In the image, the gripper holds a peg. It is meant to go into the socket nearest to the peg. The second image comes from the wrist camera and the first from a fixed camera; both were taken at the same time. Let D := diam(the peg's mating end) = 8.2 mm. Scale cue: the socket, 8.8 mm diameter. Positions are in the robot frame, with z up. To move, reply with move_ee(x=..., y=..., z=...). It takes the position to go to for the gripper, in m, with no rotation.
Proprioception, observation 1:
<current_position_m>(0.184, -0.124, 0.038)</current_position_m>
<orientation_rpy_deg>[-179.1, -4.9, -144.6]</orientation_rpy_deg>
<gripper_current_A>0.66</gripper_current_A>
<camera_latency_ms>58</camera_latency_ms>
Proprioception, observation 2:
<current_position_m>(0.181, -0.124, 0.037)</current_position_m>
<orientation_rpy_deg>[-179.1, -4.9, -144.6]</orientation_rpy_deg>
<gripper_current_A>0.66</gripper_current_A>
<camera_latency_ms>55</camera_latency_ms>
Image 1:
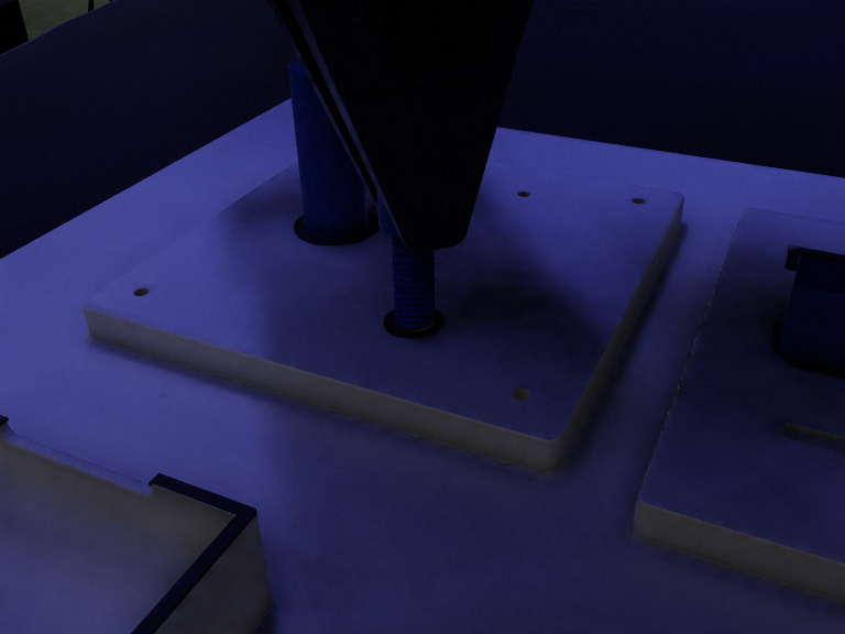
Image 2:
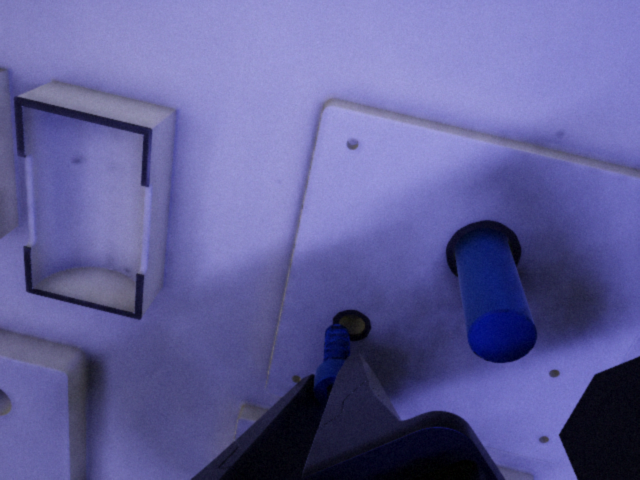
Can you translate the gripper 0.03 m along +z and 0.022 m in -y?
move_ee(x=0.181, y=-0.146, z=0.067)
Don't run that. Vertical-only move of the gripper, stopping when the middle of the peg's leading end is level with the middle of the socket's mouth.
move_ee(x=0.181, y=-0.124, z=0.034)
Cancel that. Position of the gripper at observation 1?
(0.184, -0.124, 0.038)
